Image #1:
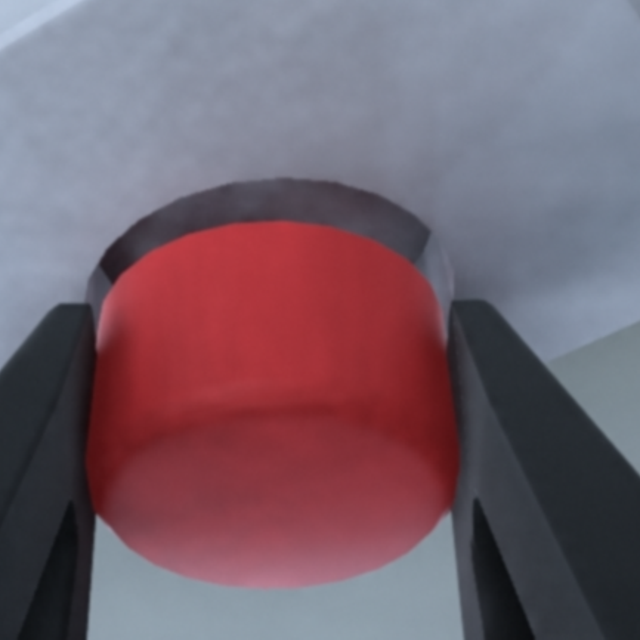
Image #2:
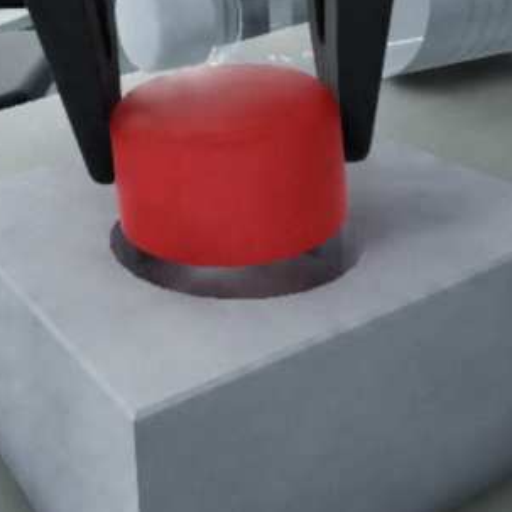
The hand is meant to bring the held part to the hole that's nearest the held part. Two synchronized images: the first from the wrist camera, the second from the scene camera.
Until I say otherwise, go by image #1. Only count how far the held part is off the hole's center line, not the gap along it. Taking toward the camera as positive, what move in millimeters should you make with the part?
-1 mm
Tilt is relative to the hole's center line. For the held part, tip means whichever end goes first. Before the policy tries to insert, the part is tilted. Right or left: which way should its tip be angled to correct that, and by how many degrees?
Left, 3.5 degrees
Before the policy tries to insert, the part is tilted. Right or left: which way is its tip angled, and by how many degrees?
Right, 3.5 degrees
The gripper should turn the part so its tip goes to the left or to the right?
So the tip goes to the left.
